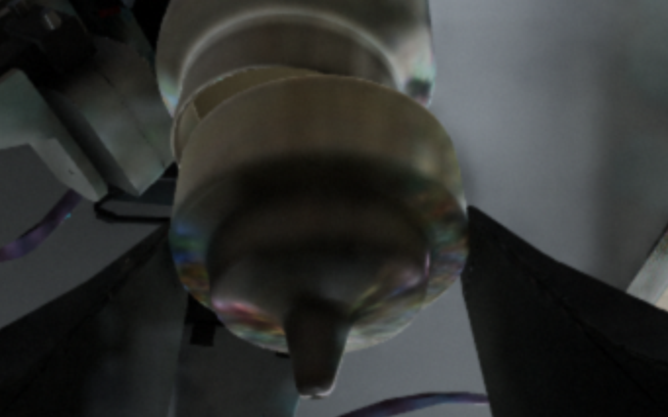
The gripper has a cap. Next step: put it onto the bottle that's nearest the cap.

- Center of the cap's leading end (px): [320, 178]
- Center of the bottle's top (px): [287, 154]
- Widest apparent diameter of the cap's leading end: 277 px
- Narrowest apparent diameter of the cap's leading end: 187 px
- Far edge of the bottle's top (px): [282, 228]
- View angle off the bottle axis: 46°
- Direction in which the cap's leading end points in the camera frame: [-0.05, -0.66, 0.75]

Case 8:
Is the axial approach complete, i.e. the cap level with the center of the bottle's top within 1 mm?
No
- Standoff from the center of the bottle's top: 9 mm
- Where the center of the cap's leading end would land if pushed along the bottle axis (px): [322, 149]
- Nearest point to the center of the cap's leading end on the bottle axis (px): [284, 184]

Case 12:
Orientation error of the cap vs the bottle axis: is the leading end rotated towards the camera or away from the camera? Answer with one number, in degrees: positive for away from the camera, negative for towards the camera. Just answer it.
0

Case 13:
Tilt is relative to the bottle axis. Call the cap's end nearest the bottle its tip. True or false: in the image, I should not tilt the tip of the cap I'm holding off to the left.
True

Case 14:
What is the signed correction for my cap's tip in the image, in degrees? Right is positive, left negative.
3°

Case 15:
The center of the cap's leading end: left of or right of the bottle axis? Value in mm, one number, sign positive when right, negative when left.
+8

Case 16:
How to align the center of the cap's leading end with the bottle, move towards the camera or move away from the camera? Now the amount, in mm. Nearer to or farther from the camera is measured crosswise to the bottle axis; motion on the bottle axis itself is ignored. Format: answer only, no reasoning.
Away, 3 mm

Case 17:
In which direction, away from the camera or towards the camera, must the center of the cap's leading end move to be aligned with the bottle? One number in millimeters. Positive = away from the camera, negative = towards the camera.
+3
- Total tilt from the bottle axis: 3°
